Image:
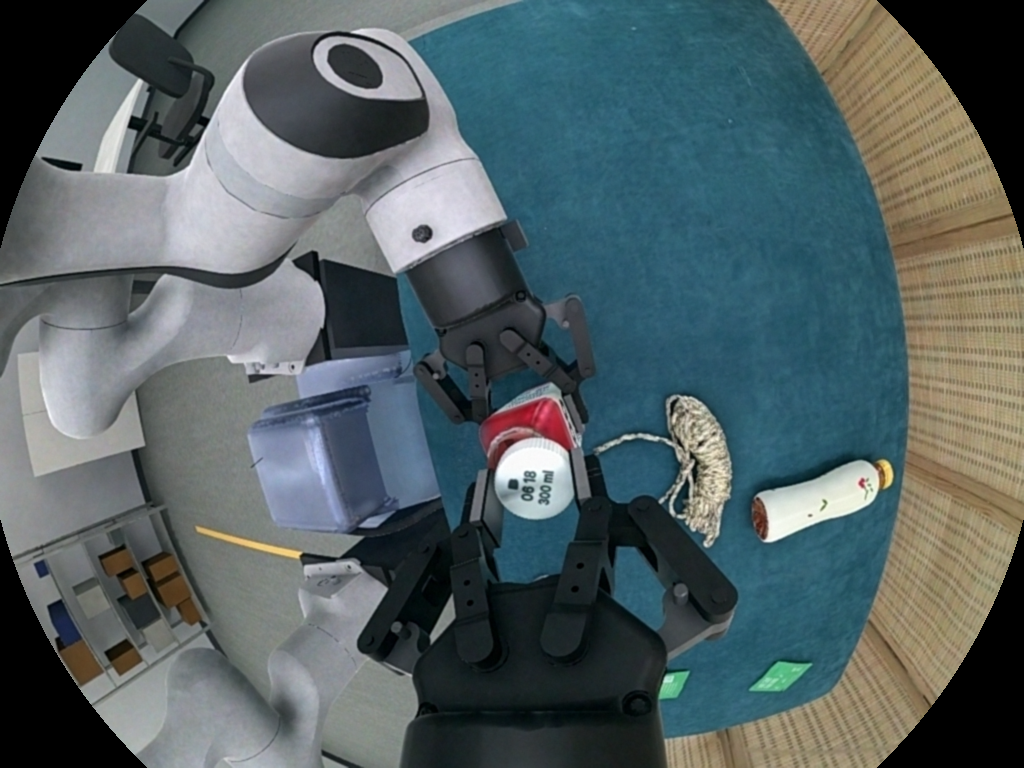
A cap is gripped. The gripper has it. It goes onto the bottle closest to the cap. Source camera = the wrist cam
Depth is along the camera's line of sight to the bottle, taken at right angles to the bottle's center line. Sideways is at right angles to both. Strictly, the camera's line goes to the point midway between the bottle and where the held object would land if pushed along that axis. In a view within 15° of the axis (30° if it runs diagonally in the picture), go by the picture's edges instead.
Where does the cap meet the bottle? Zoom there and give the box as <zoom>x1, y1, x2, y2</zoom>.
<zoom>450, 370, 650, 570</zoom>
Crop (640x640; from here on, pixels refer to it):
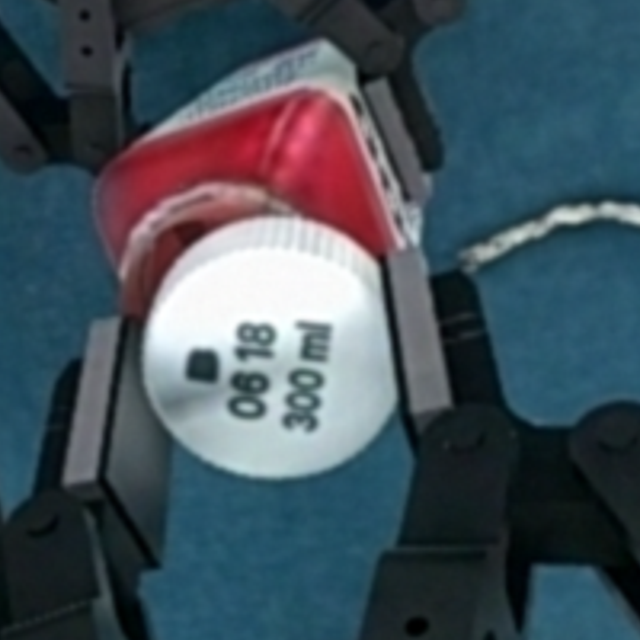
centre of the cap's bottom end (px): x=278, y=324
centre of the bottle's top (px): x=226, y=288
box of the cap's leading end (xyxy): [163, 215, 396, 425]
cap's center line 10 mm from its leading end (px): x=274, y=351
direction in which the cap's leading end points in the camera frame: [0.14, -0.21, 0.97]
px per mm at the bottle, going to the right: 5.2
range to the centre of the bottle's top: 22.7 cm
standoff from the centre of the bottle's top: 29.2 mm
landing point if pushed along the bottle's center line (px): x=303, y=271
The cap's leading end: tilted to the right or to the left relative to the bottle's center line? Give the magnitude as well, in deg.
7 deg left
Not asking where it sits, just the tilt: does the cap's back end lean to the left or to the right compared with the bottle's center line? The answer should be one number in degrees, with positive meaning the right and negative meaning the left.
7
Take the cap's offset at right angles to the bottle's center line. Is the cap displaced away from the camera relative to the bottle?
No
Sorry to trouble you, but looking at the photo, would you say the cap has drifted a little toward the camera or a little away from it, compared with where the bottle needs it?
toward
